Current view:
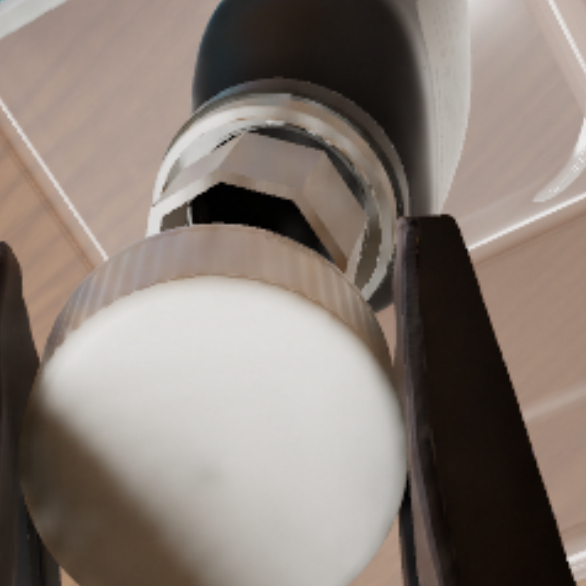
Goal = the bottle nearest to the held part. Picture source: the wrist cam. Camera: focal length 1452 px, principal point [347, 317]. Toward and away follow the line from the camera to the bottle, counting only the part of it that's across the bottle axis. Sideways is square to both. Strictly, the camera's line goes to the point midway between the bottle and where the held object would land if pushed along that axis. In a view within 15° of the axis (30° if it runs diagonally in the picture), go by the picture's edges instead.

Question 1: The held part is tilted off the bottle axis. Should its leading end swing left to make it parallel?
no
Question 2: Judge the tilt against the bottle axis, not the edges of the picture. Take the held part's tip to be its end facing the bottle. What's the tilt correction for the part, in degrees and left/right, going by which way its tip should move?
8° right
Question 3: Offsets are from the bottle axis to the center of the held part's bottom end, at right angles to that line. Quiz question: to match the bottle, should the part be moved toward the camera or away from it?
Away from it
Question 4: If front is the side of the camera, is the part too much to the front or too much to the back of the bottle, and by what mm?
Too much to the front, 9.9 mm.
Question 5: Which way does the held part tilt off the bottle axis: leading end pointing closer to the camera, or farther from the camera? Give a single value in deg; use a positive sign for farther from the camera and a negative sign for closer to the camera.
15
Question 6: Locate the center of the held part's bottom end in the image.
[218, 394]
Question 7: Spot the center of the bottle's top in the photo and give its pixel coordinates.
[242, 272]
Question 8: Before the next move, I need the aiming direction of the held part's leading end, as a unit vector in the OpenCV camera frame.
[-0.07, -0.29, 0.96]
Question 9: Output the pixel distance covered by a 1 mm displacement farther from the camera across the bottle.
7.9
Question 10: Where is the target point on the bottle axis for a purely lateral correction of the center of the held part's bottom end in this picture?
[130, 454]
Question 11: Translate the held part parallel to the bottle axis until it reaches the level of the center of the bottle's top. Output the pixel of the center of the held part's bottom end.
[313, 220]
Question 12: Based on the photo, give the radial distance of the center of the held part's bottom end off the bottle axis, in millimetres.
10.6 mm
